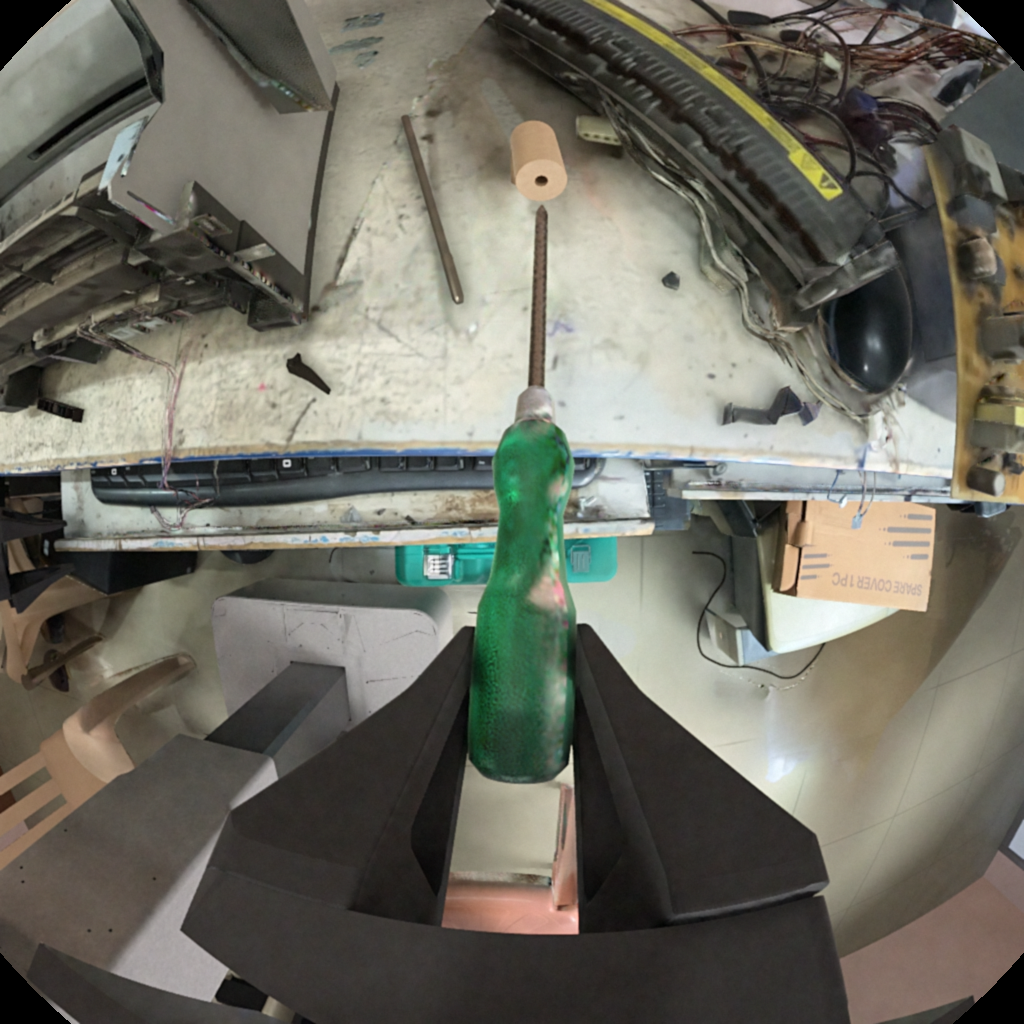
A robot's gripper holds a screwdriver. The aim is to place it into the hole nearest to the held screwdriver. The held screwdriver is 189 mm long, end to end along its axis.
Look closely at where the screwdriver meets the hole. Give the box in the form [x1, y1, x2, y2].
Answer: [470, 170, 580, 280]
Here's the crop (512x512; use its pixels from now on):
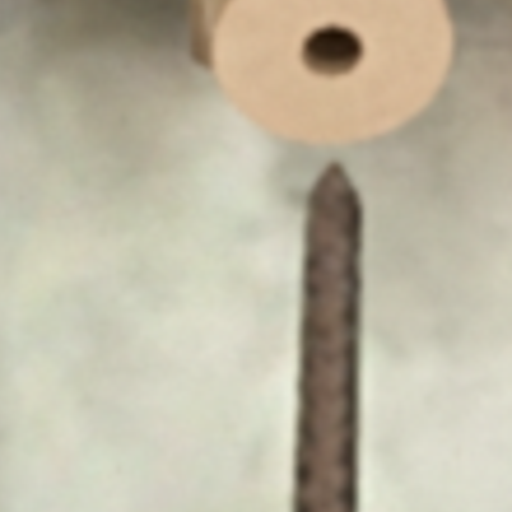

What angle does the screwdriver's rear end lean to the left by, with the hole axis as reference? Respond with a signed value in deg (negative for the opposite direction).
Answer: 6

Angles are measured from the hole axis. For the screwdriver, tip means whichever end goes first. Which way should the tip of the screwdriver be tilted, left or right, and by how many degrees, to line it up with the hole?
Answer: Left, 6 degrees

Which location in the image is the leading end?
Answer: (333, 168)

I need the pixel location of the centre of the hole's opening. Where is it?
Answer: (332, 51)

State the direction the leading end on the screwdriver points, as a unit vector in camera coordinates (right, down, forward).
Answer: [0.05, -0.95, 0.31]

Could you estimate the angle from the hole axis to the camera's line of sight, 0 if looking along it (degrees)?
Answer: 31 degrees

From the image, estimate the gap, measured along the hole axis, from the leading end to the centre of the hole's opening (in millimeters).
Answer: 21 mm

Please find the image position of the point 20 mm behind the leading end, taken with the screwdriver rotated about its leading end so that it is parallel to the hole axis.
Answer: (356, 302)

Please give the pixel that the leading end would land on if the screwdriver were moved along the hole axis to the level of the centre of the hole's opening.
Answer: (312, 47)

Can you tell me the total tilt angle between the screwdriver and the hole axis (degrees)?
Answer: 6 degrees
